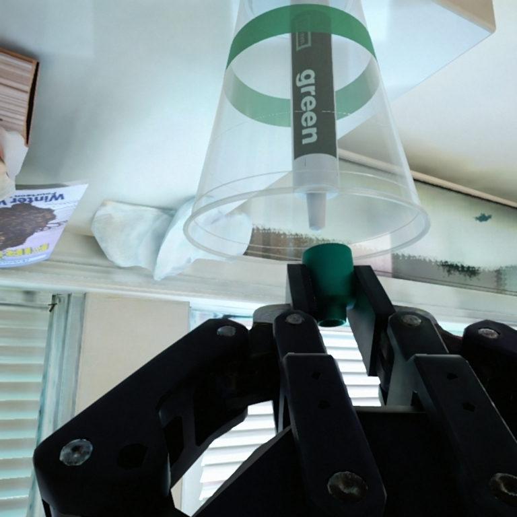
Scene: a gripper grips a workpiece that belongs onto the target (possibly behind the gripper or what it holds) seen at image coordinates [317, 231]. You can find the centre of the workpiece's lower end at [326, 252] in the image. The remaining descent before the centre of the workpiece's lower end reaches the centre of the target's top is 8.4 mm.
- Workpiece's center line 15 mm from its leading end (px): [328, 290]
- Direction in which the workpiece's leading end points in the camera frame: [0.00, -0.90, 0.44]
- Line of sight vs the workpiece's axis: 63 degrees
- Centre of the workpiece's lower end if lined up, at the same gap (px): [317, 253]
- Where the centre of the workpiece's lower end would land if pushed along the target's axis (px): [325, 231]
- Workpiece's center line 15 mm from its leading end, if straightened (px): [327, 292]

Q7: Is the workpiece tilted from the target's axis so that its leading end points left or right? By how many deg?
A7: Left, 2 degrees

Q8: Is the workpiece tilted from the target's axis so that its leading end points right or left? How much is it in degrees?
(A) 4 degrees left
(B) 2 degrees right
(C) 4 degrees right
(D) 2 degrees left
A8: D

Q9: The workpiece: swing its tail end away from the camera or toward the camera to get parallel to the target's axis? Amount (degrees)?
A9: Away, 12 degrees

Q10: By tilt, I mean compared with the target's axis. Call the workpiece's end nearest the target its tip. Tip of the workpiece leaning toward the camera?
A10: No
